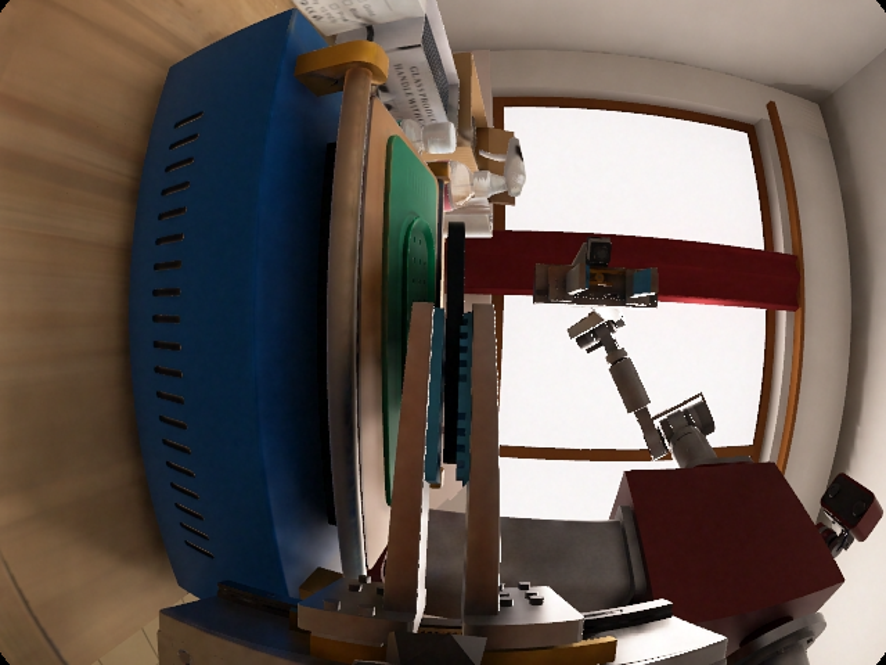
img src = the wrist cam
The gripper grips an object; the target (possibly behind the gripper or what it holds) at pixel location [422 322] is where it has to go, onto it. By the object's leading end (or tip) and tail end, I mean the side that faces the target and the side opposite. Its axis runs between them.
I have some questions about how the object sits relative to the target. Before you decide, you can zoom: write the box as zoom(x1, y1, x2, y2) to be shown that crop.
zoom(280, 150, 650, 520)
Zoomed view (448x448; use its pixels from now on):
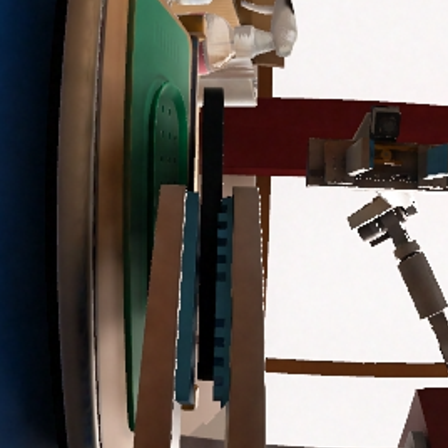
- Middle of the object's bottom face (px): [208, 210]
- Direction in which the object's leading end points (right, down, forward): [-1.00, -0.03, 0.05]
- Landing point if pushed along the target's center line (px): [170, 208]
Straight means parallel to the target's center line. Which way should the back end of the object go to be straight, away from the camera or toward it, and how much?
Toward the camera, 9 degrees.
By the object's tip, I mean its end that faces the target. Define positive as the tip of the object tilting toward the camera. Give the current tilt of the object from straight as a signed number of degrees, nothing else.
9
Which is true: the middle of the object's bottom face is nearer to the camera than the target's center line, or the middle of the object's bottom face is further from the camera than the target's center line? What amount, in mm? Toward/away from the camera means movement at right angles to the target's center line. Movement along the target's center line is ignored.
Hard to tell from this view: somewhere between 9.0 mm nearer and 3.0 mm further. I'd look again from closer, or from another side.
